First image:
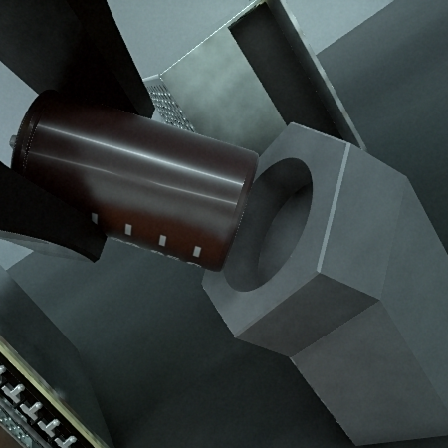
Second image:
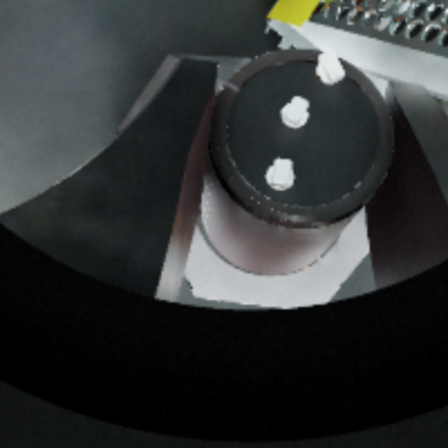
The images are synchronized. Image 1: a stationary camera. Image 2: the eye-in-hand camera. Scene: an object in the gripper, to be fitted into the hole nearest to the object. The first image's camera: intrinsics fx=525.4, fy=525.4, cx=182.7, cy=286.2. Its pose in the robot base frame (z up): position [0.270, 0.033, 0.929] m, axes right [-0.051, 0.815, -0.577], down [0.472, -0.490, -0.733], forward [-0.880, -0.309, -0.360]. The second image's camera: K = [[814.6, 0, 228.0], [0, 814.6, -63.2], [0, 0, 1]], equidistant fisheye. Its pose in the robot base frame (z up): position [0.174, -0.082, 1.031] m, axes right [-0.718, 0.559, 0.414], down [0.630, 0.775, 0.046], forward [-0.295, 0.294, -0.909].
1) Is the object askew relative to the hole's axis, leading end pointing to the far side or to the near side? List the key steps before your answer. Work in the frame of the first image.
If it were straight, the object would be seen about 64° from end-on
It's seen about 89° from end-on
Its back end leans 89 - 64 = 25° to the far side, so its leading end points to the near side
So: near side
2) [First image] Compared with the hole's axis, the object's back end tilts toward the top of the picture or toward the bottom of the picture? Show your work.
Leading end at (240, 215)
50 mm back along its center line: (36, 150)
If it were straight, that would be at (29, 115)
The difference has a component of 31.1 px toward the bottom of the picture
At about 4.75 px/mm, that's 31.1 / 4.75 = 6.5 mm
Its back end leans asin(6.5 / 50) = 7° that way, so its leading end points toward the top of the picture
So: down
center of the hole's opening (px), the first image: (263, 224)
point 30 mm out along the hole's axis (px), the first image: (150, 171)
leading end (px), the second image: (270, 209)
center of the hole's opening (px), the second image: (271, 202)
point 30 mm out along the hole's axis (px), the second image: (273, 234)
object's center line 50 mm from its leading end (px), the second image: (303, 130)
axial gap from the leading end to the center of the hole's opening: 6.5 mm
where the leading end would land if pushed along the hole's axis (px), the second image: (270, 203)
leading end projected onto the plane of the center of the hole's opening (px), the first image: (263, 225)
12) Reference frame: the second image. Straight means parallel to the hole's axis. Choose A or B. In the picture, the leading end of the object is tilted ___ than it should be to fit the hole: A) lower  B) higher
A
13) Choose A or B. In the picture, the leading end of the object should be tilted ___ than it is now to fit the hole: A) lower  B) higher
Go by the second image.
B
